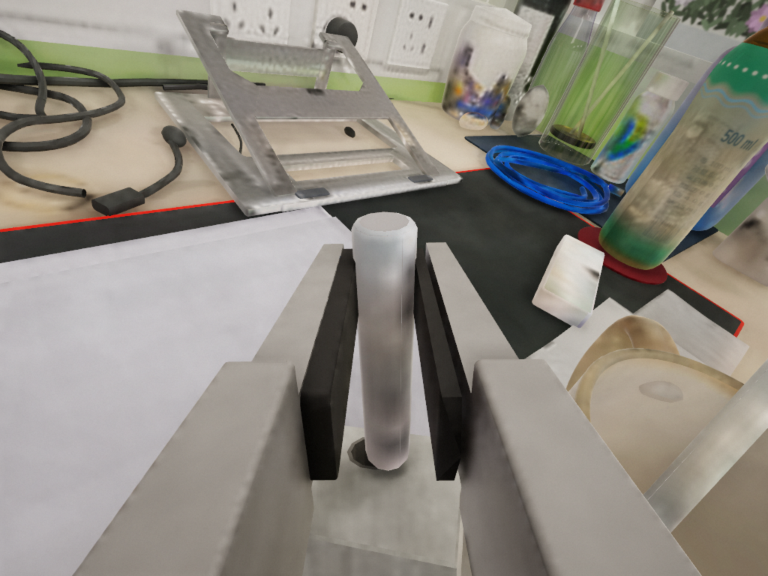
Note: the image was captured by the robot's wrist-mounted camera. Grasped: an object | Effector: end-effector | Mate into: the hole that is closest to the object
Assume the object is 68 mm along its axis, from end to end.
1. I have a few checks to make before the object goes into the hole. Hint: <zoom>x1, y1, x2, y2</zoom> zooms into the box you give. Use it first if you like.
<zoom>210, 266, 520, 576</zoom>
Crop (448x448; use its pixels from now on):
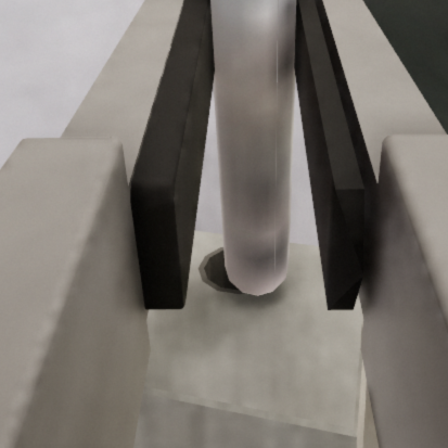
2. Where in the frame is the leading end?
[256, 269]
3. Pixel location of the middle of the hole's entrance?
[239, 267]
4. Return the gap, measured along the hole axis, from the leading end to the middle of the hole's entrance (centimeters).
0.5 cm
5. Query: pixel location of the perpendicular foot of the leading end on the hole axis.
[239, 245]
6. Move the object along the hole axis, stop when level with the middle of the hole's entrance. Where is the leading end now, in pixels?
[257, 293]
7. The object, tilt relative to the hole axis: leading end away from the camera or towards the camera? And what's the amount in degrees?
away, 22°
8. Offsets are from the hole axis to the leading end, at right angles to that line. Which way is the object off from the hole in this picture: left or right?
right
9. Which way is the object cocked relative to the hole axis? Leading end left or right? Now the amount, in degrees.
right, 1°
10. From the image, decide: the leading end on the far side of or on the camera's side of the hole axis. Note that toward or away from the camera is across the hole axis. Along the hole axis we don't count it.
camera's side
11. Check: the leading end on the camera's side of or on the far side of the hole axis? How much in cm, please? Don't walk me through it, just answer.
camera's side, 0.8 cm
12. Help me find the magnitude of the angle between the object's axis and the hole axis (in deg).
22°
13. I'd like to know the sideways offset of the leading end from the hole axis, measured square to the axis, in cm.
0.9 cm
